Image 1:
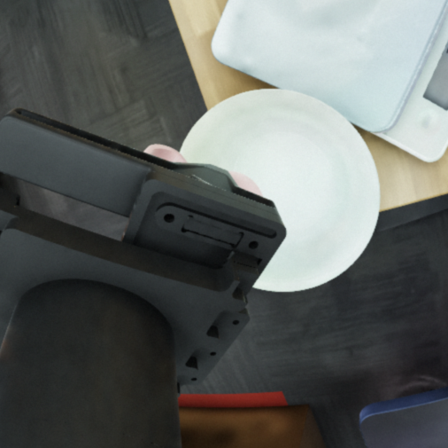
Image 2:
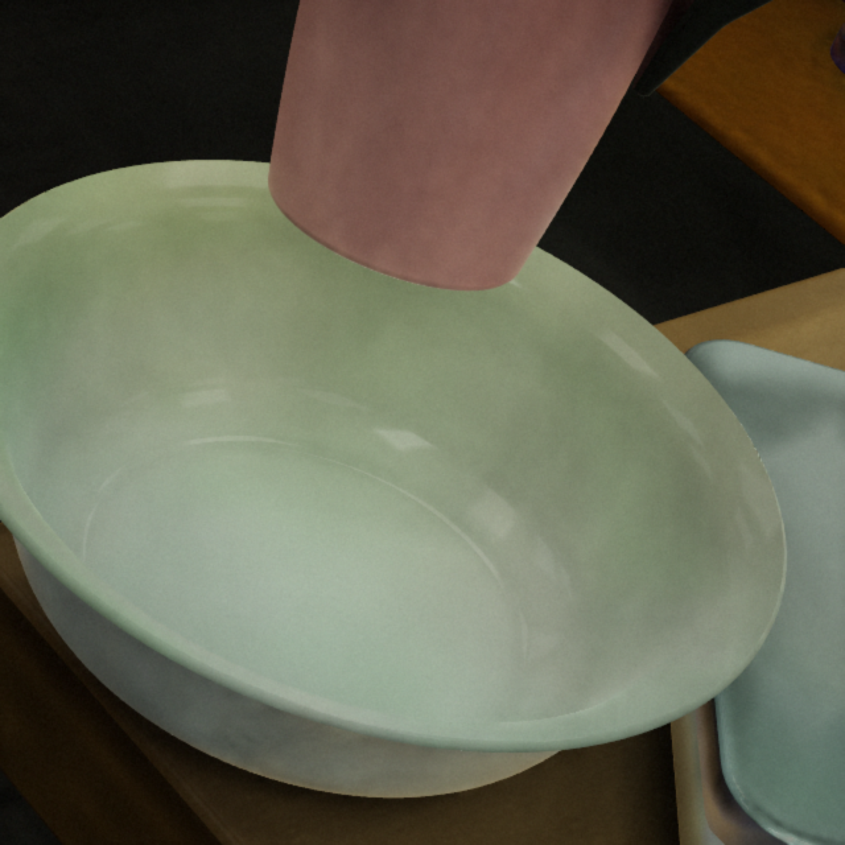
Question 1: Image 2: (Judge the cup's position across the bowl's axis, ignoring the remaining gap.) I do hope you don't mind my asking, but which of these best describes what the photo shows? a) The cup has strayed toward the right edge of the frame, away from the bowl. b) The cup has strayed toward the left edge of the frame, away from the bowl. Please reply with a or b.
b
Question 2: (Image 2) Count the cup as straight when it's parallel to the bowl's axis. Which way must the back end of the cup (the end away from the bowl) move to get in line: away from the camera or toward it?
Toward it
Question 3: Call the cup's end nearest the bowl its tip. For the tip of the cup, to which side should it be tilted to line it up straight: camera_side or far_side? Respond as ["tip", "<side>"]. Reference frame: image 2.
["tip", "far_side"]
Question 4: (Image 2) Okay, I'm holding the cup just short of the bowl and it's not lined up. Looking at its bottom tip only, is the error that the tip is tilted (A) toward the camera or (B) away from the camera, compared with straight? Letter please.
A
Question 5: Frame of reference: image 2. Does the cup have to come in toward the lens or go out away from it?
in
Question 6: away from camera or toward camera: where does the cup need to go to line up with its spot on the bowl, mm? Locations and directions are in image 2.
toward camera, 17.2 mm
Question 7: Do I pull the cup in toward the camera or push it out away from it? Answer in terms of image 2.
Pull it in toward the camera, 17.2 mm.
